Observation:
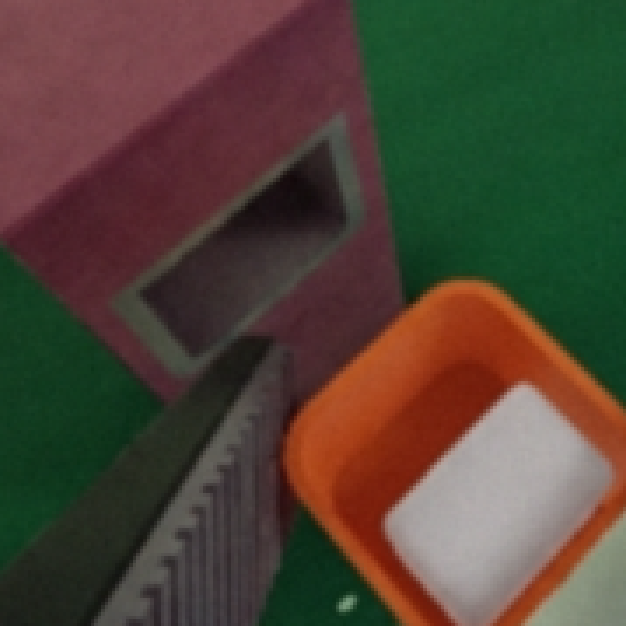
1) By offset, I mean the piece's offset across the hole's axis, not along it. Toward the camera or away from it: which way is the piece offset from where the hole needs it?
Toward

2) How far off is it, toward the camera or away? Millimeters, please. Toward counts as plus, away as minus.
+11.0 mm

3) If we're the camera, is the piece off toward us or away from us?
toward us
